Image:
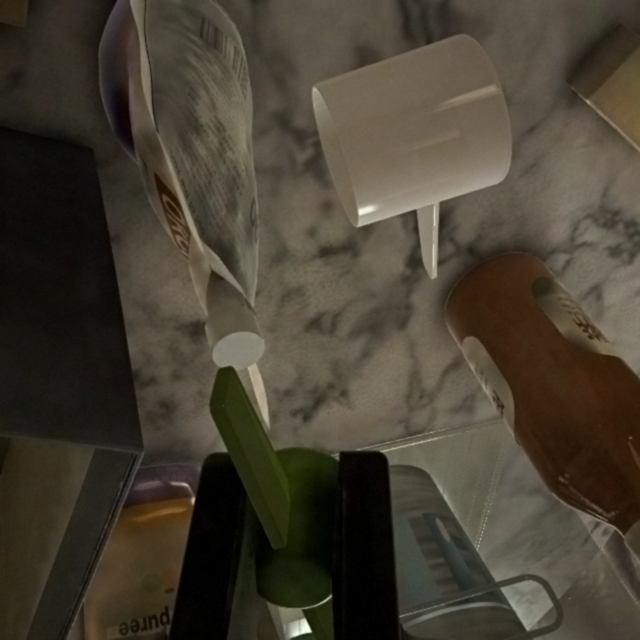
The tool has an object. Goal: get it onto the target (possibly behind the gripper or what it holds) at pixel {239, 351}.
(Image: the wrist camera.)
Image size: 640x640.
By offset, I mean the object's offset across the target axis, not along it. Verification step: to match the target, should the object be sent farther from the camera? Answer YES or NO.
NO
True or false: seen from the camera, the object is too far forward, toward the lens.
False
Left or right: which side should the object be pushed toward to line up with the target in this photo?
left
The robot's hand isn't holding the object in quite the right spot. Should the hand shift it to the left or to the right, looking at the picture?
It should shift it to the left.
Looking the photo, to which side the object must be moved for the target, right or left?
Left
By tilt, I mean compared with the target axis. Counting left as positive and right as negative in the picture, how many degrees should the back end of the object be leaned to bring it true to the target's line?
-16°
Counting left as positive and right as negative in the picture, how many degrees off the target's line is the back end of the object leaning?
16°
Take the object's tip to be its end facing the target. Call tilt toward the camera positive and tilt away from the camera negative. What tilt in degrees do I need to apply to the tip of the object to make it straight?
+13°
